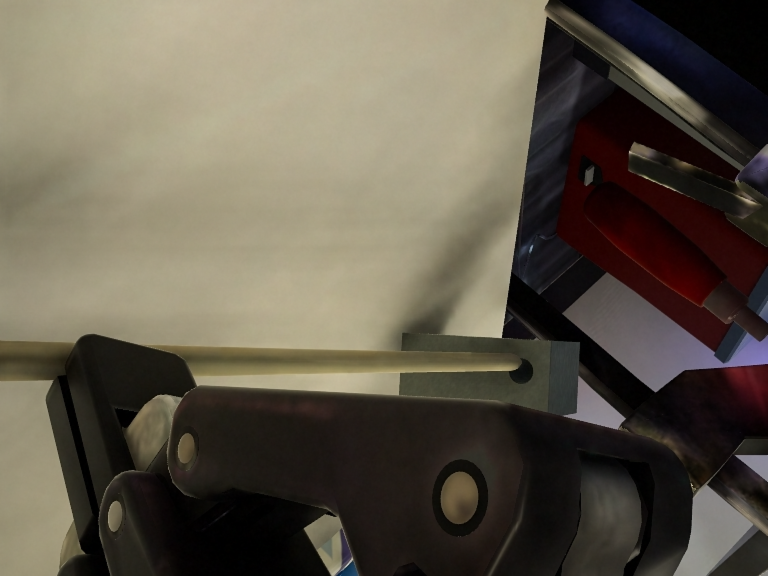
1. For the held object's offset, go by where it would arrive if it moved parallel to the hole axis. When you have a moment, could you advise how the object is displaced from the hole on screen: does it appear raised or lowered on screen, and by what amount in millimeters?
Raised, 3.0 mm

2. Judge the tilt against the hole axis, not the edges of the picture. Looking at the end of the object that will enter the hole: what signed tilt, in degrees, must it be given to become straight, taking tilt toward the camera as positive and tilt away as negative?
-8°
